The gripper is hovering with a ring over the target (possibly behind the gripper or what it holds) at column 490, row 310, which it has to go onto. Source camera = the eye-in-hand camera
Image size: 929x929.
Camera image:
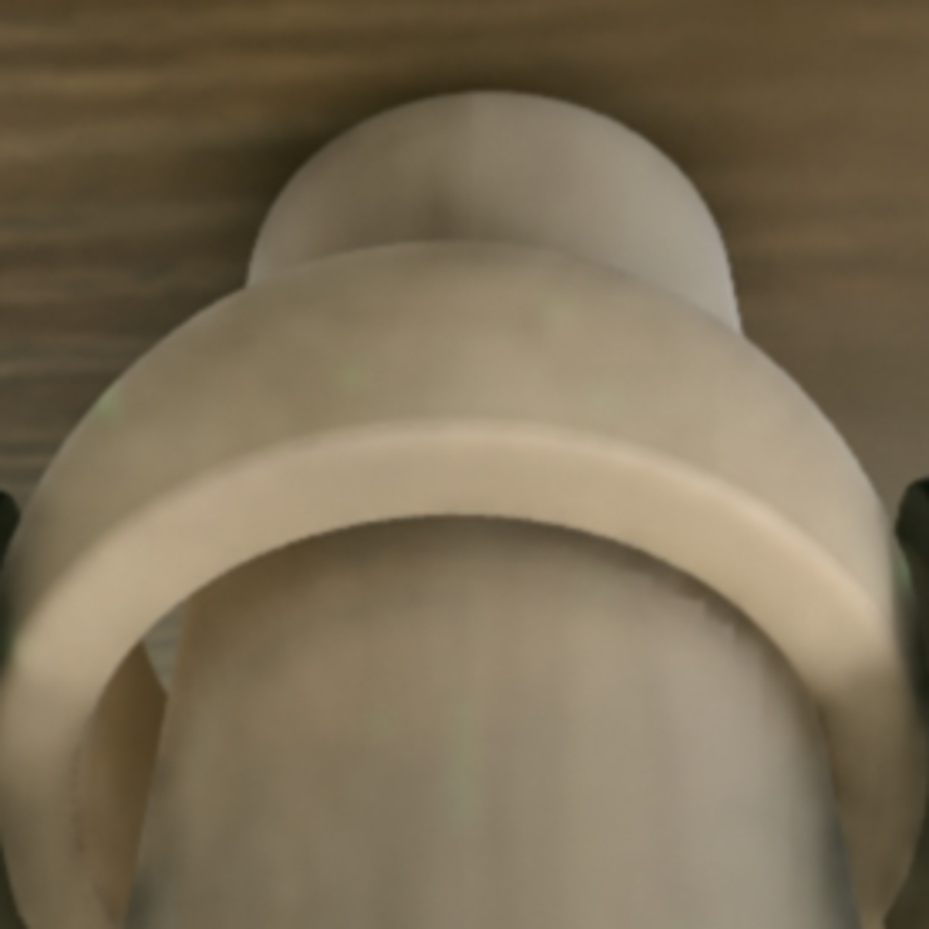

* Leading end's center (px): (457, 600)
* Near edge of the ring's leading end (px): (456, 229)
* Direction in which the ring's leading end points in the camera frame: [-0.02, -0.54, 0.84]
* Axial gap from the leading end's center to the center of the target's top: 25.4 mm
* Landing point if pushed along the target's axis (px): (462, 315)
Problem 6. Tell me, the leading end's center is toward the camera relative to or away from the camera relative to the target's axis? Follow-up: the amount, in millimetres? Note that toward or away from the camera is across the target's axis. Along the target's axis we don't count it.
Away, 0.4 mm
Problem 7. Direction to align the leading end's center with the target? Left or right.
Right
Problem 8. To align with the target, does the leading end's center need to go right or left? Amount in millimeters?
Right, 1.7 mm
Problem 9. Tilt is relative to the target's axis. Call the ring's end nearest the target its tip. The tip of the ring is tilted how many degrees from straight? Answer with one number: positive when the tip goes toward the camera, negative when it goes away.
-6°
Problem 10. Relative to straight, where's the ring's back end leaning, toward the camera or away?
It's leaning toward the camera.
